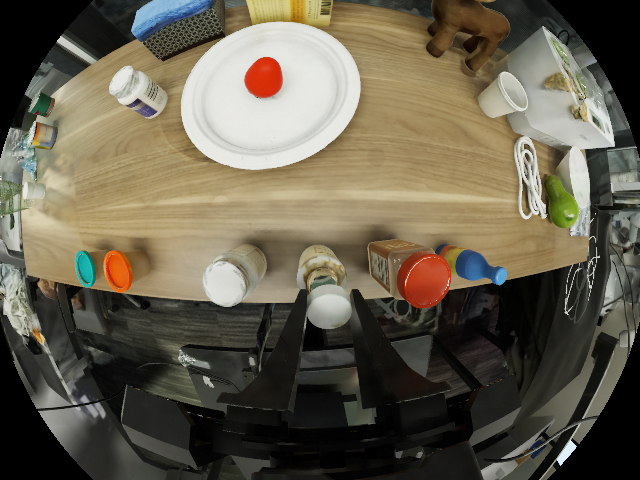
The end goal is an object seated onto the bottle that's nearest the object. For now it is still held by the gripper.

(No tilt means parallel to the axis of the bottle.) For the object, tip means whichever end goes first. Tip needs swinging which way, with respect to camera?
Away from the camera.
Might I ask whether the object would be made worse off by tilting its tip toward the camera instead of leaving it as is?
Yes
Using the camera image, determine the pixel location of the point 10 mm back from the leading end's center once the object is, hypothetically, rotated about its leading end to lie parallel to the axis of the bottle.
(329, 308)
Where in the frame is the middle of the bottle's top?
(324, 288)
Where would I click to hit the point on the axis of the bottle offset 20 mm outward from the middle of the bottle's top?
(326, 298)
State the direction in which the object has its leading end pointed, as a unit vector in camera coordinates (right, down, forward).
[-0.04, -0.35, 0.94]
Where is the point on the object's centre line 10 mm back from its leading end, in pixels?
(329, 312)
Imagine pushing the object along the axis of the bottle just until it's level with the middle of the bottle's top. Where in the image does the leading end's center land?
(324, 288)
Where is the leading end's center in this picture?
(328, 302)
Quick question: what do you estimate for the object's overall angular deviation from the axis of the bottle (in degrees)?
14.1°
